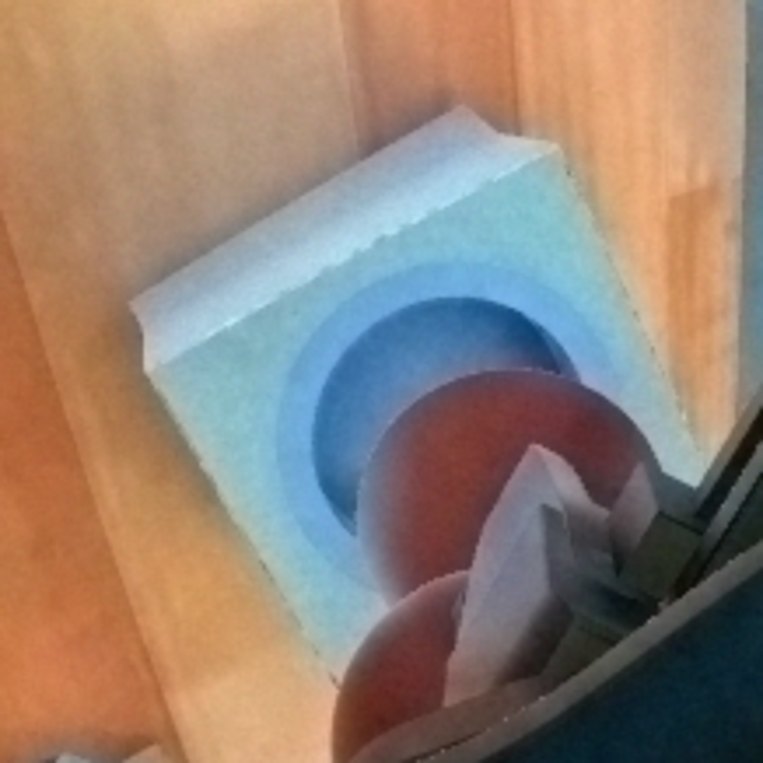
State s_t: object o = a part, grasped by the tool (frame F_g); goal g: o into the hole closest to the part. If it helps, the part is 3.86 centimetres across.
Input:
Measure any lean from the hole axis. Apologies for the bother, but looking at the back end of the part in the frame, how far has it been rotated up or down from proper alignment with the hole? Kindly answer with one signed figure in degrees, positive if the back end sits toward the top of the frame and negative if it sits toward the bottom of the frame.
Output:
-3.8°
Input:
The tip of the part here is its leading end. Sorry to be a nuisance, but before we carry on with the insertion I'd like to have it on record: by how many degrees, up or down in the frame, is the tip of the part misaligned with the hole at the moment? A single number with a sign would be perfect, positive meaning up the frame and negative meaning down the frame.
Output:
+3.8°
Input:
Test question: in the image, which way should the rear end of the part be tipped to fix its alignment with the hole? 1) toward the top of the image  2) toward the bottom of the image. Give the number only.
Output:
1
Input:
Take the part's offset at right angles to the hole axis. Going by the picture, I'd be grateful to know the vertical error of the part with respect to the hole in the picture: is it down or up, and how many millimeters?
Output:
Down, 2 mm
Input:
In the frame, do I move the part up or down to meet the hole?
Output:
up
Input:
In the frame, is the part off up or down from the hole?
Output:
down
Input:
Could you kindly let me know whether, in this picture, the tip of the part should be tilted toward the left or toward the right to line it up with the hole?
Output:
The tip should be tilted toward the left.
